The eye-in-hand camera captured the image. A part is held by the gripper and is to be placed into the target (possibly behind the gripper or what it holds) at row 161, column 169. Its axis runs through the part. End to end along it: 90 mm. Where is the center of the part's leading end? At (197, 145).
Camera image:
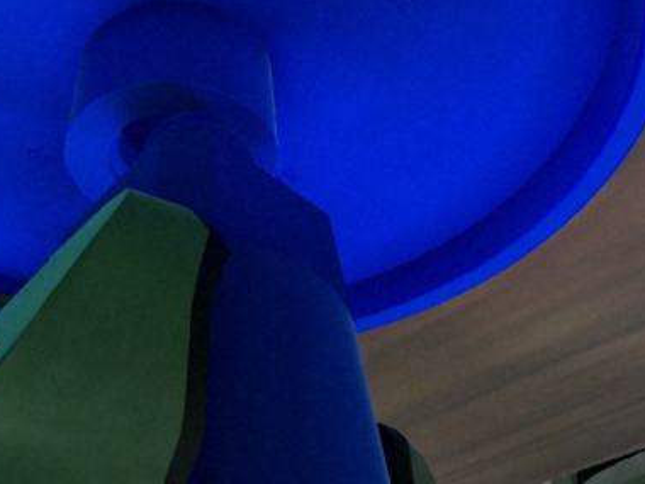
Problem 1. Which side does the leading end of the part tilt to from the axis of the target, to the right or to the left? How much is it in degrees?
1 deg left
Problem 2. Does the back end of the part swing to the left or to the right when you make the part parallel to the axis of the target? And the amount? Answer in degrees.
1 deg left
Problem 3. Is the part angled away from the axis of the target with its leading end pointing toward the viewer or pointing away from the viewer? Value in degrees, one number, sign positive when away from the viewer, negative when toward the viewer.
11
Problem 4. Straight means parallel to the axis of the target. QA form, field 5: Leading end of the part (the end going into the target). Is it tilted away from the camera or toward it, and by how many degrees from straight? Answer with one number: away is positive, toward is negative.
11°
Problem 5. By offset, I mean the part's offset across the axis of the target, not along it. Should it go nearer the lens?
No
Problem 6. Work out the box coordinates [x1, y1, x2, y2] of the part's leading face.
[151, 106, 243, 182]
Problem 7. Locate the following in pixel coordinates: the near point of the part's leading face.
(199, 106)
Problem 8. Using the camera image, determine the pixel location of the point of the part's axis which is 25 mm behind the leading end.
(198, 235)
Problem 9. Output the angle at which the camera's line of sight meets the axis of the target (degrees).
48
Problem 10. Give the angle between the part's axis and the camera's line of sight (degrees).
35
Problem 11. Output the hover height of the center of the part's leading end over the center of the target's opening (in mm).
5.2
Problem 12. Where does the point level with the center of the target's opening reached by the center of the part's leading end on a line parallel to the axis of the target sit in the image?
(197, 126)
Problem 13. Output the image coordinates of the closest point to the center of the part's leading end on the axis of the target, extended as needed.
(168, 180)
